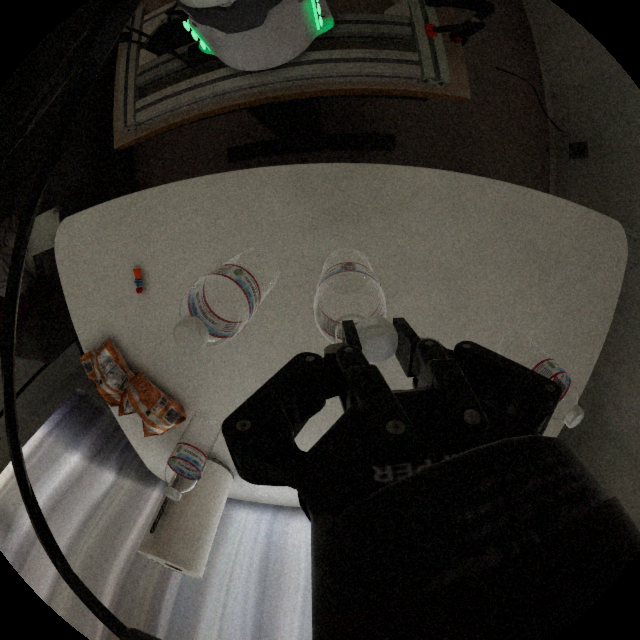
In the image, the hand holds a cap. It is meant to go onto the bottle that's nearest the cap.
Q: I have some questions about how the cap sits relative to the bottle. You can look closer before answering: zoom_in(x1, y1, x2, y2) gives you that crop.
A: zoom_in(320, 250, 430, 360)
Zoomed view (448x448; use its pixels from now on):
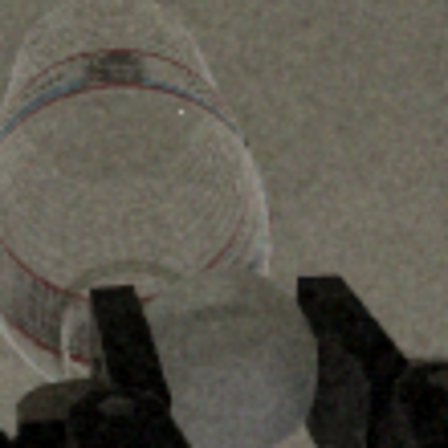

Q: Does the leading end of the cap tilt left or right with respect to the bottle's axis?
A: left

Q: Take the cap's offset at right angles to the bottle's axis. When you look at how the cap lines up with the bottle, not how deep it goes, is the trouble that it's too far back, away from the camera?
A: No

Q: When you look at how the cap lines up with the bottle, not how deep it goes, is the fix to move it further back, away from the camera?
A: Yes

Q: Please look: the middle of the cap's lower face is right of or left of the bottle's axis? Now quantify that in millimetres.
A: right, 14 mm

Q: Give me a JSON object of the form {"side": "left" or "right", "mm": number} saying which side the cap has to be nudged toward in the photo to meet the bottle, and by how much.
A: {"side": "left", "mm": 14}

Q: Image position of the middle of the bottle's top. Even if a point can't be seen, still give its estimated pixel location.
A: (131, 364)

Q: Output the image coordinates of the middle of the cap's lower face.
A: (218, 351)

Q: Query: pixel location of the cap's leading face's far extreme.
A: (228, 427)

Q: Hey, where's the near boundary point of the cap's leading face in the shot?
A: (206, 268)

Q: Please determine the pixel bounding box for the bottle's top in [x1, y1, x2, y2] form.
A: [64, 302, 200, 422]

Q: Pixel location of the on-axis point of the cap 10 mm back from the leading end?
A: (231, 383)

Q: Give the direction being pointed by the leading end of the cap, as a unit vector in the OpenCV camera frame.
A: [-0.02, -0.41, 0.91]

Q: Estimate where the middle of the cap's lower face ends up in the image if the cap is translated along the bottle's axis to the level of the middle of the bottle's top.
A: (211, 323)

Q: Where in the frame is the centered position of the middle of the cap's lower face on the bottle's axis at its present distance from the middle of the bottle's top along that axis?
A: (134, 393)
